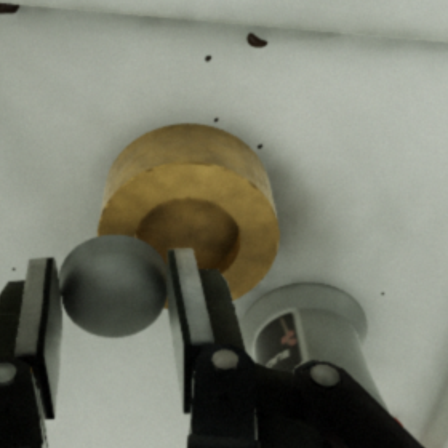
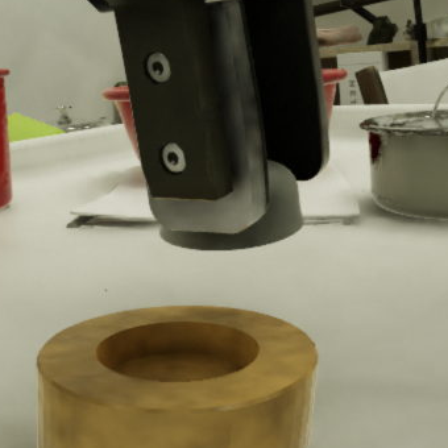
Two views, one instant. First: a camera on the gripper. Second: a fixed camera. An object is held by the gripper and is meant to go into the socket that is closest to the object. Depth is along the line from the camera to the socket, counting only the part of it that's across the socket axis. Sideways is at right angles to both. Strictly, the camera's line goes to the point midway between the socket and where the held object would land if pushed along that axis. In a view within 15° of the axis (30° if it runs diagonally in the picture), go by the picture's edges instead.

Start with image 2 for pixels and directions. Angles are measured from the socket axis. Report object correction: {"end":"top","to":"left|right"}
{"end":"top","to":"right"}

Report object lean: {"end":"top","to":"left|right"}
{"end":"top","to":"left"}

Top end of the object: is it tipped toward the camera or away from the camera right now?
toward

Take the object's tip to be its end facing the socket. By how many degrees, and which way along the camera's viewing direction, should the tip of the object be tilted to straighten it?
5° toward the camera

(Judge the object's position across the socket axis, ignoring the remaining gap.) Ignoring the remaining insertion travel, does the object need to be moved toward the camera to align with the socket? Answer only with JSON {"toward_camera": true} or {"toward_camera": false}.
{"toward_camera": true}

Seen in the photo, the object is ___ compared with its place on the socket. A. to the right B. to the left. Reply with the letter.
A

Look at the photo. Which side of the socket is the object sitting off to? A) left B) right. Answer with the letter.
B

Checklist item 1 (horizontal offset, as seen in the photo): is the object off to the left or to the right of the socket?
Right
